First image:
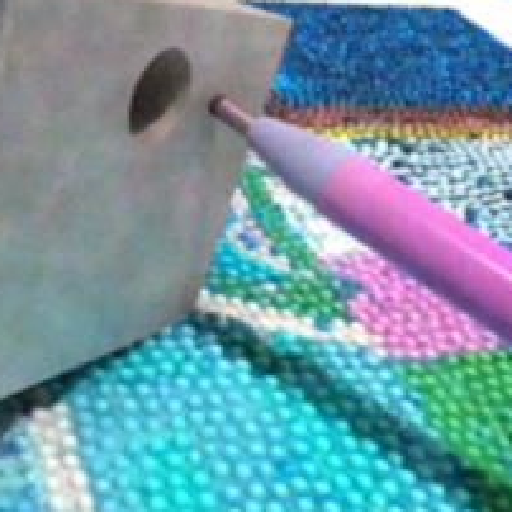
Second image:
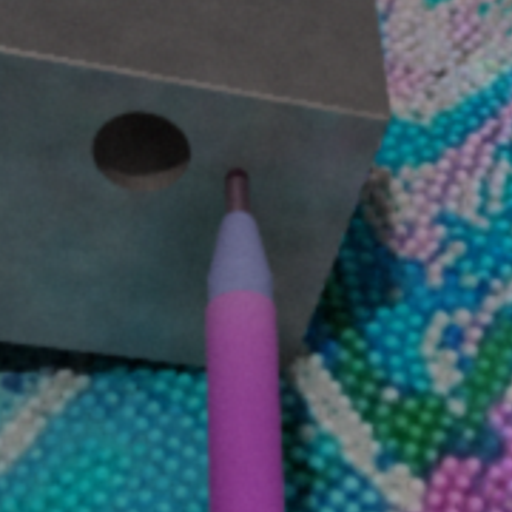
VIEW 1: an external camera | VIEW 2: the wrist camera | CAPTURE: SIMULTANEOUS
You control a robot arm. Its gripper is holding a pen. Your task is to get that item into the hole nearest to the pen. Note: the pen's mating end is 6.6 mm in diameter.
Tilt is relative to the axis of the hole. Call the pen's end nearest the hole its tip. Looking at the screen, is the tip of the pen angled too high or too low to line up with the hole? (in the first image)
Too high

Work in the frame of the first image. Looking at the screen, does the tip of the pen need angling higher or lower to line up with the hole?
Lower

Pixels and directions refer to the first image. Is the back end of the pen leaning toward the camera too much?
No

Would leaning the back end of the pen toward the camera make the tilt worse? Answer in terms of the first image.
No

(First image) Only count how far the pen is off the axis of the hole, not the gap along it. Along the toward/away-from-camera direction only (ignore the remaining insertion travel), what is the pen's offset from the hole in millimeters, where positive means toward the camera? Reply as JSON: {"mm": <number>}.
{"mm": -10.1}

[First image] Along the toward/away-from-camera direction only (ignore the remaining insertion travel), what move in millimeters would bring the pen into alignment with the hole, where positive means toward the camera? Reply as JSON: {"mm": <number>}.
{"mm": 10.1}

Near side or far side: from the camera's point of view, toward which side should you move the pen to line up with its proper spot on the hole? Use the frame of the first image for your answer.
Near side
